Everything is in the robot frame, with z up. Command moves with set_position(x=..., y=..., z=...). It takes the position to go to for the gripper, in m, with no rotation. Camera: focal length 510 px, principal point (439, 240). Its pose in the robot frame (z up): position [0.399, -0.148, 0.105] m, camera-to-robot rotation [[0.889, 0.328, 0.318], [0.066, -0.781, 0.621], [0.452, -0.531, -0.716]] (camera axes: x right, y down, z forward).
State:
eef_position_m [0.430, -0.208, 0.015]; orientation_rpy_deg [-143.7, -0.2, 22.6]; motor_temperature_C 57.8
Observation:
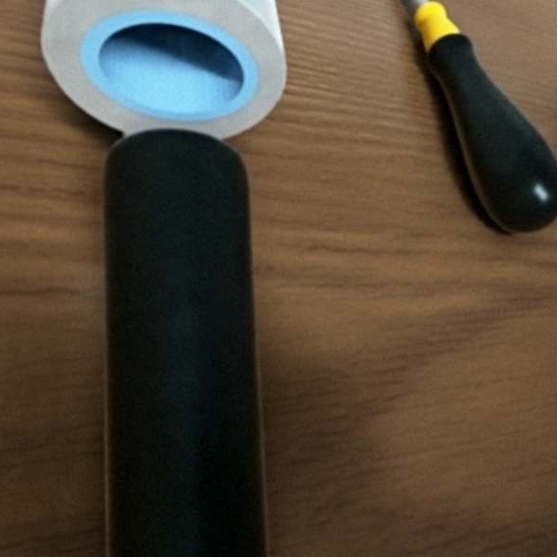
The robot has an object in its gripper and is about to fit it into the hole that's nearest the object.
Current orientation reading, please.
[-143.7, -0.2, 22.6]

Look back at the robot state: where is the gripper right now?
[0.430, -0.208, 0.015]

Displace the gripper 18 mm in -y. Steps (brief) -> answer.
Now at [0.430, -0.208, 0.015]
Move by [0.000, -0.018, 0.000]
x: 0.430 + 0.000 = 0.430
y: -0.208 - 0.018 = -0.226
z: 0.015 + 0.000 = 0.015
Answer: set_position(x=0.430, y=-0.226, z=0.015)

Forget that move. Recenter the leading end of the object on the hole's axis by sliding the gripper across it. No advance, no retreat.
set_position(x=0.430, y=-0.208, z=0.016)
